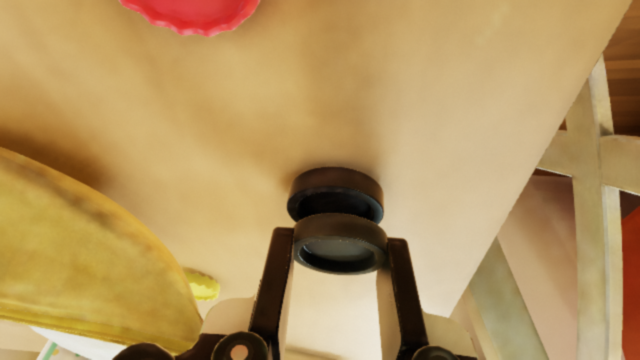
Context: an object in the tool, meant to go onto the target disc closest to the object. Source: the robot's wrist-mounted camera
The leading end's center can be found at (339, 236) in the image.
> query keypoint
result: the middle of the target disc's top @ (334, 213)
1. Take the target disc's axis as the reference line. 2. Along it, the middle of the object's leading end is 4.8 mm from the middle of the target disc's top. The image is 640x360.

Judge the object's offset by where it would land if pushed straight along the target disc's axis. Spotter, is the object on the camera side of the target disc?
No
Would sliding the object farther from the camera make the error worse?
Yes
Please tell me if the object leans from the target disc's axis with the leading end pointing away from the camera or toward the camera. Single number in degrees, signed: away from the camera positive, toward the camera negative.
-1
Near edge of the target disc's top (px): (336, 185)
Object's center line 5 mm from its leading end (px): (338, 250)
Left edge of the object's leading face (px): (292, 231)
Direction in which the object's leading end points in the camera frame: [0.11, -0.82, 0.57]
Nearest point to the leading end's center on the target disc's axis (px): (333, 226)
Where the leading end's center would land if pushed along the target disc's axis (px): (340, 223)
